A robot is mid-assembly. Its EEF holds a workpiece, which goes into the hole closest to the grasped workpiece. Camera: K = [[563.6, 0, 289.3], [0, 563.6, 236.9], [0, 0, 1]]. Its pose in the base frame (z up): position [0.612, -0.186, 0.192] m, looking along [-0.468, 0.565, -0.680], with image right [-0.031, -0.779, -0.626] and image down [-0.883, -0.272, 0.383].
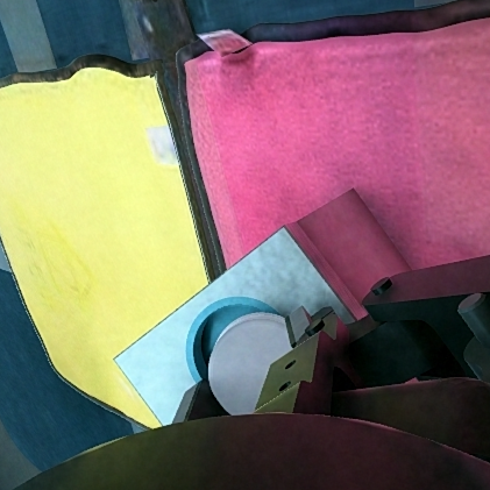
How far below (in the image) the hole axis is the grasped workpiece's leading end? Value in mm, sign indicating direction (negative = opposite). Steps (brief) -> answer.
Leading end at [261, 361], hole at [240, 353]
Gap along the axis ≈ 5.8 mm
Pushed straight in, it lands at [265, 356]
Its miss has a component of 2.4 px down in the image
Scale that way ≈ 2.87 px/mm
Offset = 2.4 / 2.87 = 0.8 mm
=> 0.8
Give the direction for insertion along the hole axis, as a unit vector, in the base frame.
[-0.41, 0.45, -0.79]
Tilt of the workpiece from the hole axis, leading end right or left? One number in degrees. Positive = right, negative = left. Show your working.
Leading end at [261, 361]
10 mm back along its center line: [260, 368]
If it were straight, that would be at [254, 370]
The difference has a component of 6.0 px right
At about 3.12 px/mm, that's 6.0 / 3.12 = 1.9 mm
Its tail end leans asin(1.9 / 10) = 11° that way, so its leading end points left
=> -11
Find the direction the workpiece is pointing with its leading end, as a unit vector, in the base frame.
[-0.47, 0.59, -0.66]
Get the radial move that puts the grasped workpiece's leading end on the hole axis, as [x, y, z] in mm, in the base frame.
[0.5, 7.6, 4.1]
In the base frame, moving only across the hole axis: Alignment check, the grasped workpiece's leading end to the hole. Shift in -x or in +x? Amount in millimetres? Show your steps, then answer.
Move right ≈ -8.6 mm, along [0.03, -0.86, -0.51]
Move down in the image ≈ -0.8 mm, along [-0.91, -0.23, 0.34]
x: -8.6 × 0.03 + -0.8 × -0.91 = 0.5 mm
=> 0.5 mm +x
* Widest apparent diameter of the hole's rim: 99 px
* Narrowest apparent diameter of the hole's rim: 94 px
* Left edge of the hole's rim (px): [192, 351]
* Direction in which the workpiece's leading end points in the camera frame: [-0.03, 0.00, 1.00]
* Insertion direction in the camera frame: [0.16, -0.07, 0.98]
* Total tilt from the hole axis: 12°
